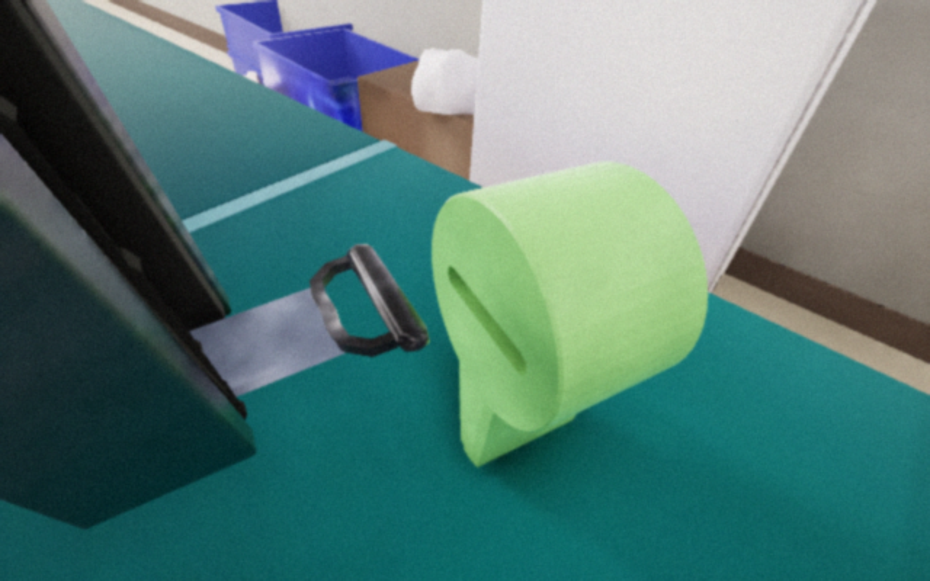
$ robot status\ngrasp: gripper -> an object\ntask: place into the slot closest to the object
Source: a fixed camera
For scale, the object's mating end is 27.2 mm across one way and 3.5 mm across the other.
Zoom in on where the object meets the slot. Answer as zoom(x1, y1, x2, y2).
zoom(170, 10, 630, 470)
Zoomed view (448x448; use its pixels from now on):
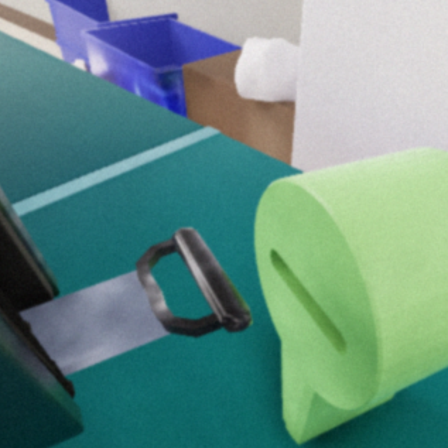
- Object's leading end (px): [221, 268]
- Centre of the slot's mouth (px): [304, 297]
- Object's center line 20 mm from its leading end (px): [97, 320]
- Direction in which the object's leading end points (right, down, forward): [0.88, -0.39, 0.28]

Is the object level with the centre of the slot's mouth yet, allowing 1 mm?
No
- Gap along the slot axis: 15.9 mm
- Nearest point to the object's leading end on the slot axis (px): [227, 324]
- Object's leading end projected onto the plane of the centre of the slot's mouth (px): [306, 243]

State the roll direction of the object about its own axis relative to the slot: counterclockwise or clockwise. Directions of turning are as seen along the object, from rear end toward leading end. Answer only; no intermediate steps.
Counterclockwise

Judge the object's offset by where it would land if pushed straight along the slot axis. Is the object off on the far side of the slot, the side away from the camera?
No

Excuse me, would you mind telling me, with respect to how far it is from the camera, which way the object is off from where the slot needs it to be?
Too near the camera

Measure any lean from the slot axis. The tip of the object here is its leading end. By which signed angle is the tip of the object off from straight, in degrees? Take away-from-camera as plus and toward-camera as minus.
-6°

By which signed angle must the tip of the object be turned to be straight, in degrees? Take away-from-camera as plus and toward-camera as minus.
+6°

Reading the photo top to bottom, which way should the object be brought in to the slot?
Toward the bottom

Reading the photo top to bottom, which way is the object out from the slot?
Toward the top
